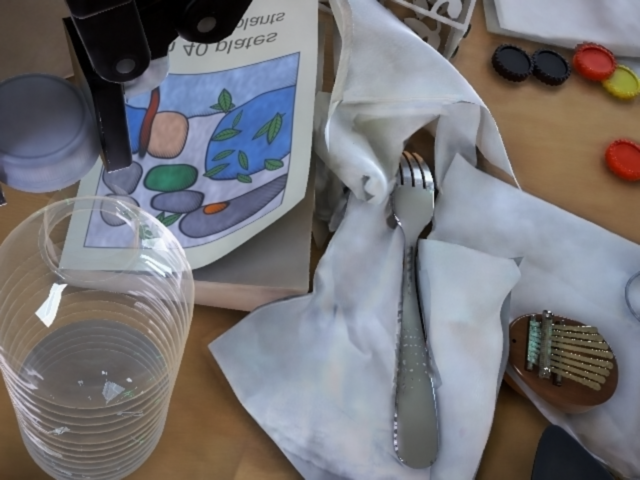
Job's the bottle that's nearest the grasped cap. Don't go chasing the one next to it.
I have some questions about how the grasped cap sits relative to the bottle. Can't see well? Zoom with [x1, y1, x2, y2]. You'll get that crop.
[0, 50, 340, 390]
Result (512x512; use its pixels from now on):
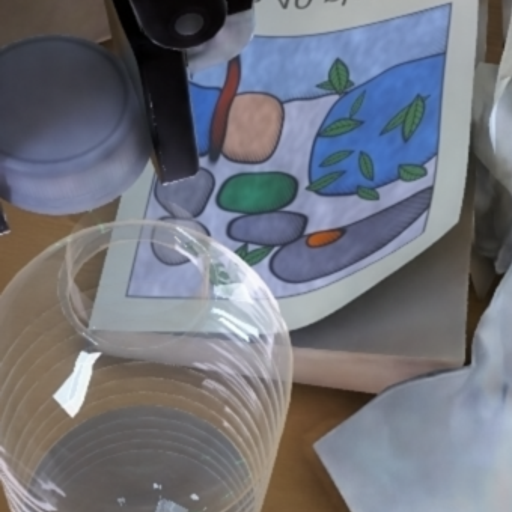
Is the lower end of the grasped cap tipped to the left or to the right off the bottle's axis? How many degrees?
Right, 7°
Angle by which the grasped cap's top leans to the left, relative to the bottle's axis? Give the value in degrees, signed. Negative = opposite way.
7
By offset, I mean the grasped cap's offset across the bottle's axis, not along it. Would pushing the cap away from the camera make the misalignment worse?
Yes
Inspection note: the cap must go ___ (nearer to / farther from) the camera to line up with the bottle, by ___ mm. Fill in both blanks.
Nearer to, 15.9 mm
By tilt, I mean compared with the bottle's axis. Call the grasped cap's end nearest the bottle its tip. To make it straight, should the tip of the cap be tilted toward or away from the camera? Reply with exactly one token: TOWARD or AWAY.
TOWARD
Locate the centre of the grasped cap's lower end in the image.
(64, 141)
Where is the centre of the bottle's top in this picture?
(139, 281)
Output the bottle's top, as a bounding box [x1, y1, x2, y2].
[57, 216, 218, 351]
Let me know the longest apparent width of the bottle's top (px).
161 px
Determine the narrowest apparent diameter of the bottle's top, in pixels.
135 px
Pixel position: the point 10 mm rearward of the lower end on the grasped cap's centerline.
(52, 106)
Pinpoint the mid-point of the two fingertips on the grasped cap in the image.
(73, 166)
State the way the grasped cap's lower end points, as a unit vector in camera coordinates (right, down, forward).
[-0.15, 0.44, 0.89]
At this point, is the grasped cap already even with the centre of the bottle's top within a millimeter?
No
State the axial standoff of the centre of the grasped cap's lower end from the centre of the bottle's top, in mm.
20.5 mm
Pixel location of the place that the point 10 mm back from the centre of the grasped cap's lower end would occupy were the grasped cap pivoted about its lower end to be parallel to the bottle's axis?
(60, 104)
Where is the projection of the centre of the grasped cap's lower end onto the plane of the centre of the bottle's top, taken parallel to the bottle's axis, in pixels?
(71, 207)
